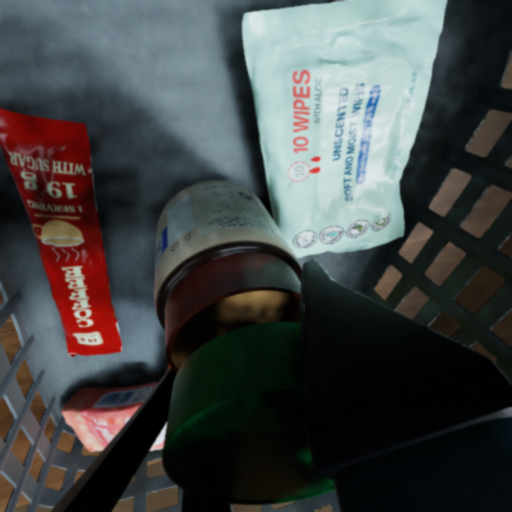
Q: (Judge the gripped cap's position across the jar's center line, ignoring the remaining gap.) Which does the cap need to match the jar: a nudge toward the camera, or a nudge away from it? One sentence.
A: It needs a nudge toward the camera.

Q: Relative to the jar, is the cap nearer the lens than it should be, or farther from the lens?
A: Farther

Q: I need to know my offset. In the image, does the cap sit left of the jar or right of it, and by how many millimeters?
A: Right of it, 3.8 mm

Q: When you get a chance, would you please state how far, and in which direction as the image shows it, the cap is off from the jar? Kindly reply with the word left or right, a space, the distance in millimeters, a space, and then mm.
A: right 3.8 mm

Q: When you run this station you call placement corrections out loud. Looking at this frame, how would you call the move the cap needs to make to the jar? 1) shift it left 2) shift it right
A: 1

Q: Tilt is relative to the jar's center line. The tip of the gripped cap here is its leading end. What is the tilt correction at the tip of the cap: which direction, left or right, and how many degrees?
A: Left, 9°

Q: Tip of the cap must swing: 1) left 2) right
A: 1

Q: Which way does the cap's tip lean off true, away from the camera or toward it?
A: Away
